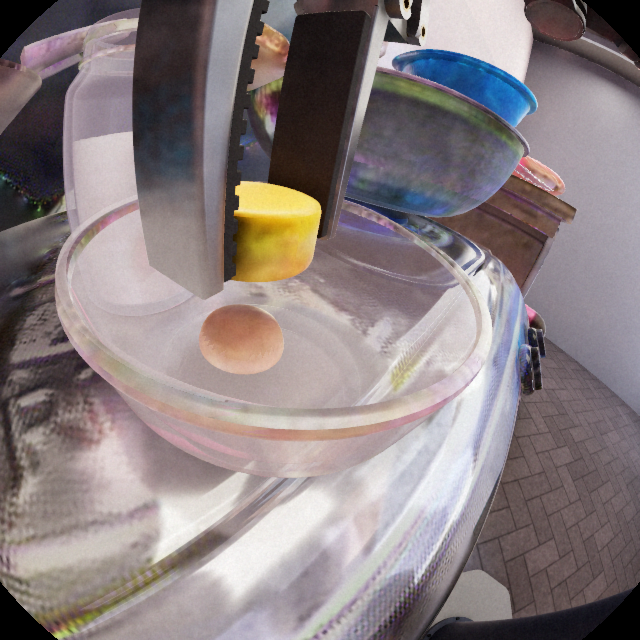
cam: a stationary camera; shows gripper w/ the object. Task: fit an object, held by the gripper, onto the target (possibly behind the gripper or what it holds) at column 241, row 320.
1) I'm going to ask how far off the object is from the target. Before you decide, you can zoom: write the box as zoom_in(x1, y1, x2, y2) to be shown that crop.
zoom_in(110, 130, 370, 390)
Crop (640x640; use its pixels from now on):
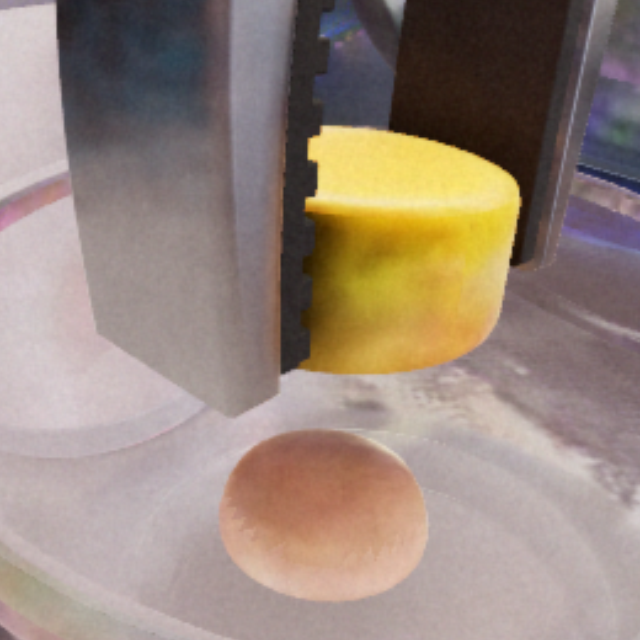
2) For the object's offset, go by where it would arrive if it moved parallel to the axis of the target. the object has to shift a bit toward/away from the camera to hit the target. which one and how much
toward, 3.6 mm
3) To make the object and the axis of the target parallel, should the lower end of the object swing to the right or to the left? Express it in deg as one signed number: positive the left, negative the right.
0
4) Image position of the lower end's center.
[343, 296]
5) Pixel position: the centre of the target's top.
[324, 468]
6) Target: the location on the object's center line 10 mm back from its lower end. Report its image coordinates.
[355, 201]
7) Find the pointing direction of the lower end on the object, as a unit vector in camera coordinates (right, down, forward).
[-0.22, 0.78, 0.59]
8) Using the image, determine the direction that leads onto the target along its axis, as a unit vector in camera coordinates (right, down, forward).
[-0.21, 0.78, 0.59]
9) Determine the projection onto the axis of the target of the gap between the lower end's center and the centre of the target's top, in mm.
19.2 mm
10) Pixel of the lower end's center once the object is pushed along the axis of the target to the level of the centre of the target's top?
[330, 449]
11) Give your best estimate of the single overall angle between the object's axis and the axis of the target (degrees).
1°
